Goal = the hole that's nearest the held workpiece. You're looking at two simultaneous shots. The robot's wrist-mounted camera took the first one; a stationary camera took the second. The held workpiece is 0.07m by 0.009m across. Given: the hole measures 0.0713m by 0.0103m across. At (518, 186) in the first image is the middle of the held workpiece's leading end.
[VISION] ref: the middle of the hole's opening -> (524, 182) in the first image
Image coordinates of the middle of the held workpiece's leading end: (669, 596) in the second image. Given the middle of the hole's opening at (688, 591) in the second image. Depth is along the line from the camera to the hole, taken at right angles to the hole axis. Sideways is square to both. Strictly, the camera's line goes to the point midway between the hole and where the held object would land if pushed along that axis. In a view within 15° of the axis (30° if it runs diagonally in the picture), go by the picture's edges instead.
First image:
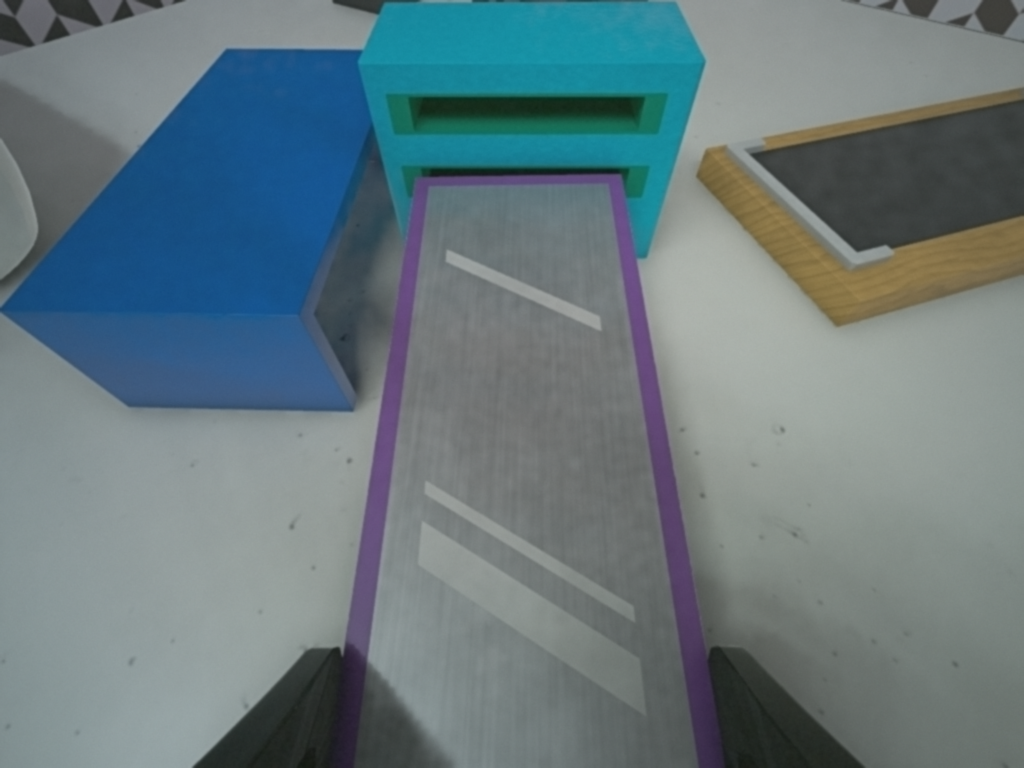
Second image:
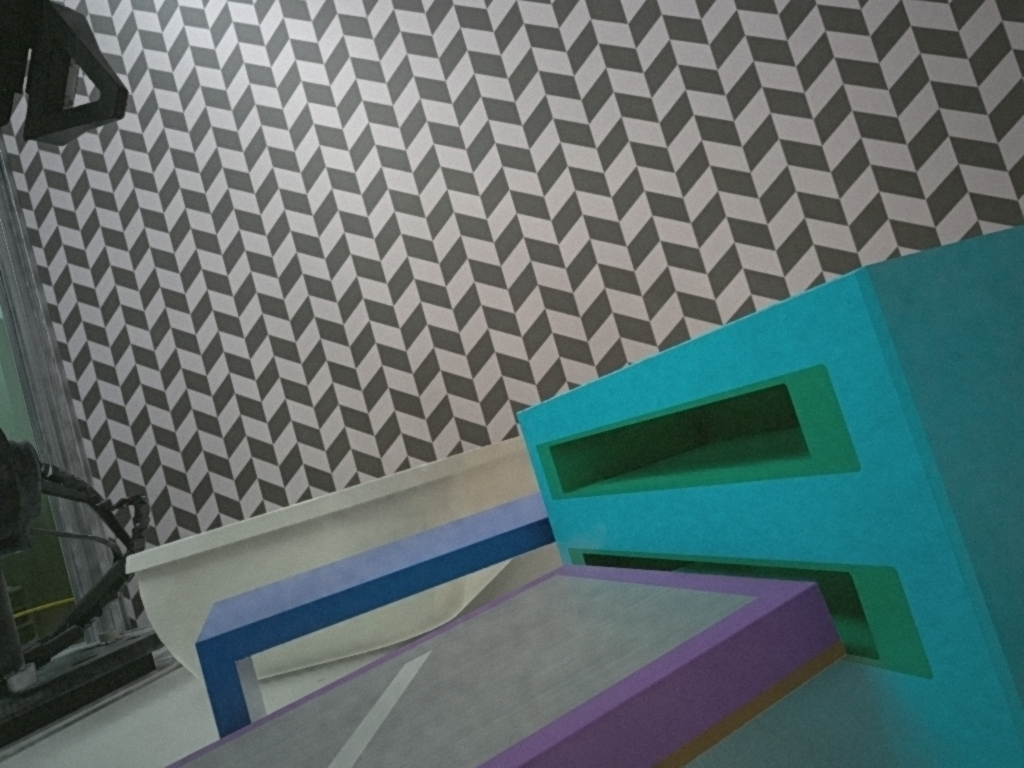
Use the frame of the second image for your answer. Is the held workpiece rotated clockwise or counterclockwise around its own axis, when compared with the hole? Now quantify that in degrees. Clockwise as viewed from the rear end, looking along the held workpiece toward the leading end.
0 deg

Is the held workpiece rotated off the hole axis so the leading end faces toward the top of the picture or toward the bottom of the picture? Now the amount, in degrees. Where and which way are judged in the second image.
up, 5 deg

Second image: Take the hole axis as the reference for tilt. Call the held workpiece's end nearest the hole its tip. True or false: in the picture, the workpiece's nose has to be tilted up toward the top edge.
False

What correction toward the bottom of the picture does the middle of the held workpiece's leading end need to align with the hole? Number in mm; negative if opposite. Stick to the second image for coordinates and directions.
1

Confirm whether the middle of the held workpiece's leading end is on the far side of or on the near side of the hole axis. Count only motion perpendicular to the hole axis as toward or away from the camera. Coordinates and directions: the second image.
far side

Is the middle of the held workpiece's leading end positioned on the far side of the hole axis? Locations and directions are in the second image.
yes
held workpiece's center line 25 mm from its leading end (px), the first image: (518, 238)
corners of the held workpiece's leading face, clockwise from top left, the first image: (415, 176), (621, 173), (616, 195), (420, 198)
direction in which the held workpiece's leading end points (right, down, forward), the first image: [0.00, -0.88, 0.48]
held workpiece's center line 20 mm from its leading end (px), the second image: (565, 655)
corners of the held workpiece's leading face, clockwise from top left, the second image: (566, 563), (818, 581), (849, 654), (583, 604)
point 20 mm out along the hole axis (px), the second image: (580, 639)
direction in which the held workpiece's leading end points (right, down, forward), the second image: [0.86, -0.32, 0.40]
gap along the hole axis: 2 mm
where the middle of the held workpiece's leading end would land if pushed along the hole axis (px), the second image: (680, 591)
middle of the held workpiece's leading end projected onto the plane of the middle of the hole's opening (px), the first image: (518, 182)

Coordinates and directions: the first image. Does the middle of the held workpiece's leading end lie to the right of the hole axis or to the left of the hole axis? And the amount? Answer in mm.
left, 2 mm

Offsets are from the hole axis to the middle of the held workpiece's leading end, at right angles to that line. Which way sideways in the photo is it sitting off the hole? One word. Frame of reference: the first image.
left
